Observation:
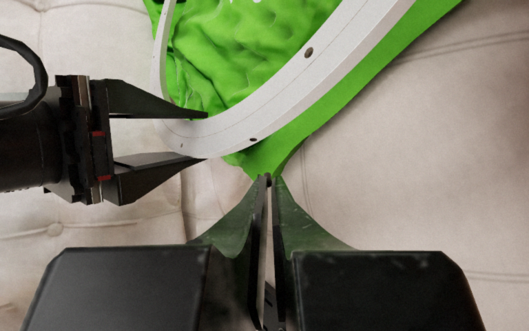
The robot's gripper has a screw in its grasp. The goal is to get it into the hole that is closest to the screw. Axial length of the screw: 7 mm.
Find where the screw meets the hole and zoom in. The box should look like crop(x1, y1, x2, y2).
crop(220, 110, 320, 210)
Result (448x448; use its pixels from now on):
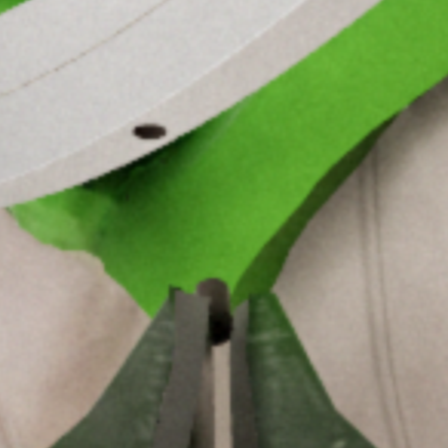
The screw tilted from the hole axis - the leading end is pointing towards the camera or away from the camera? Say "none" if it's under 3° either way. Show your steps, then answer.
If it were straight, the screw would be seen about 70° from end-on
It's seen about 44° from end-on
Its tail end leans 70 - 44 = 26° towards the camera, so its leading end points away from the camera
So: Away
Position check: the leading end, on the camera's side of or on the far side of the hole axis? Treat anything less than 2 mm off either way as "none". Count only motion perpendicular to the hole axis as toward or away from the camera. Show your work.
Leading end at (212, 290), hole at (149, 132)
Gap along the axis ≈ 22.7 mm
Pushed straight in, it lands at (209, 118)
Its miss has a component of 13.1 px towards the camera
Scale that way ≈ 3.61 px/mm
Offset = 13.1 / 3.61 = 3.6 mm
So: Camera's side
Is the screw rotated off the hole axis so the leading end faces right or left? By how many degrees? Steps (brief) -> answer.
Leading end at (212, 290)
10 mm back along its center line: (215, 352)
If it were straight, that would be at (213, 372)
The difference has a component of 1.8 px right
At about 8.71 px/mm, that's 1.8 / 8.71 = 0.2 mm
Its tail end leans asin(0.2 / 10) = 1° that way, so its leading end points left
So: 1° left
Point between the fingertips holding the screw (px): (216, 285)
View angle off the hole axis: 63°
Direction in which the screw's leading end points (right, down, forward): [-0.04, -0.67, 0.74]
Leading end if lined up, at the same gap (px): (149, 301)
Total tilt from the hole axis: 26°
